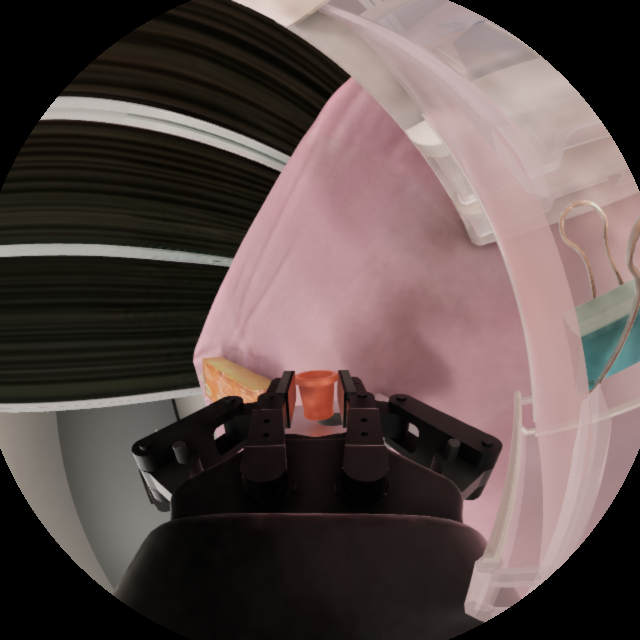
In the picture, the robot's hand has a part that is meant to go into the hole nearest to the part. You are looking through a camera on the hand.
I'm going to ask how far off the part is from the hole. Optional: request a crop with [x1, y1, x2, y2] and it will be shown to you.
[280, 350, 390, 460]
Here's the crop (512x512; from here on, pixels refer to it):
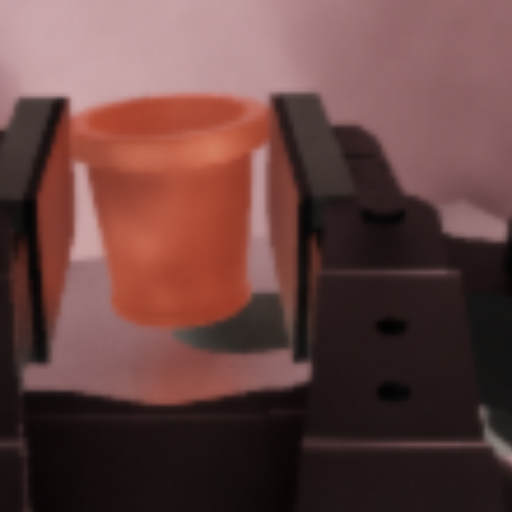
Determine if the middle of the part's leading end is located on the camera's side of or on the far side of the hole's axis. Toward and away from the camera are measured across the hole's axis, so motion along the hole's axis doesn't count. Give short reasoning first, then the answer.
Leading end at (181, 301), hole at (256, 320)
Gap along the axis ≈ 6.3 mm
Pushed straight in, it lands at (185, 339)
Its miss has a component of 11.7 px towards the camera
Scale that way ≈ 2.27 px/mm
Offset = 11.7 / 2.27 = 5.2 mm
Final answer: camera's side
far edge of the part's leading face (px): (181, 276)
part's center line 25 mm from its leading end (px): (168, 144)
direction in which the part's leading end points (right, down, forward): [0.07, 1.00, 0.00]
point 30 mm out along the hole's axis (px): (240, 137)
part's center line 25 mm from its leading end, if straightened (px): (165, 142)
